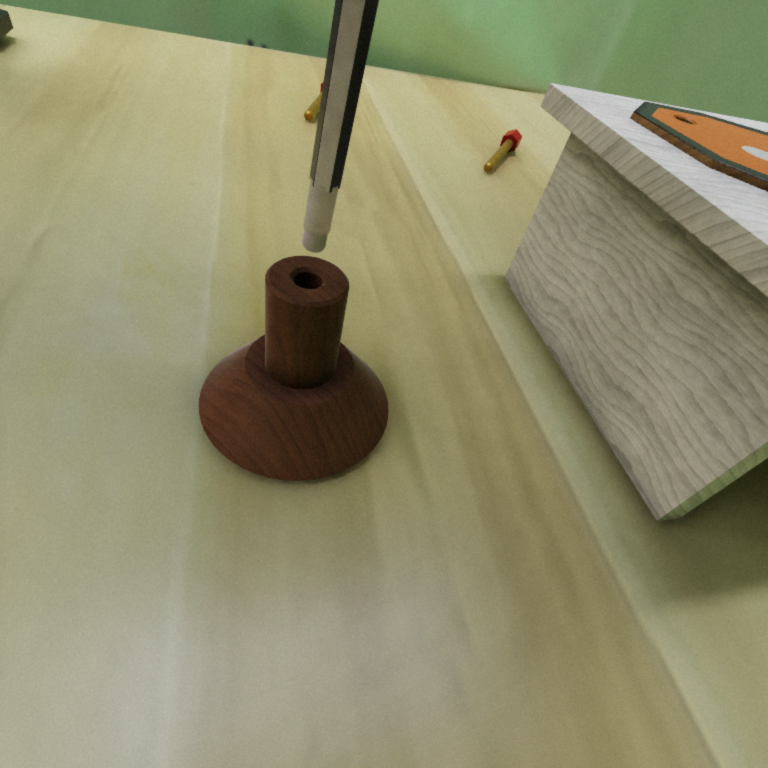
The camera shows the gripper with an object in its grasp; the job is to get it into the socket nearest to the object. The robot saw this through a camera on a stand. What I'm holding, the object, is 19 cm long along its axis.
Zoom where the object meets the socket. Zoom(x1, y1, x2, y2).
zoom(210, 160, 400, 350)
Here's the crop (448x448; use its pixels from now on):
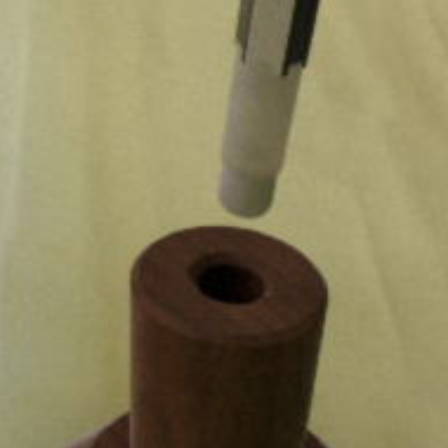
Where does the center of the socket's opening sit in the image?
[231, 277]
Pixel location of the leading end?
[243, 203]
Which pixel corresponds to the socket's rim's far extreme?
[233, 255]
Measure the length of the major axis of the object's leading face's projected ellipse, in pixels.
56 px
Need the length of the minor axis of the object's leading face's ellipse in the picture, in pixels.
35 px
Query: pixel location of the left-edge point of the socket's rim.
[191, 272]
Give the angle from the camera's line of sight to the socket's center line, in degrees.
55 degrees
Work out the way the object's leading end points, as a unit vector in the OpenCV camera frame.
[-0.26, 0.57, 0.78]
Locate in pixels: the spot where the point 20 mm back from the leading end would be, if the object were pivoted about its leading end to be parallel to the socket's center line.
[258, 40]
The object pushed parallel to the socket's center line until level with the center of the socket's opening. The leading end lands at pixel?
[236, 290]
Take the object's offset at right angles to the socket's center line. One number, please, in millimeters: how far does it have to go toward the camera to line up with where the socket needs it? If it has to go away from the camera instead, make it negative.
-2.7 mm
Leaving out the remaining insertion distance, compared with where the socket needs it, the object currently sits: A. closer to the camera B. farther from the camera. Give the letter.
A
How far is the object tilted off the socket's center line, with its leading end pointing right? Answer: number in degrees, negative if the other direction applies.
-4
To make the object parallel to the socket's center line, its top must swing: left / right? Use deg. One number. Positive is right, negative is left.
-4
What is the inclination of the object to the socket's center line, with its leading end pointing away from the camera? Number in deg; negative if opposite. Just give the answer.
+7
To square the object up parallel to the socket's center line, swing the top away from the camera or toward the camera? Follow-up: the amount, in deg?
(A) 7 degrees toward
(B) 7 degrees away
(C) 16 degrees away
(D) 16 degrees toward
B
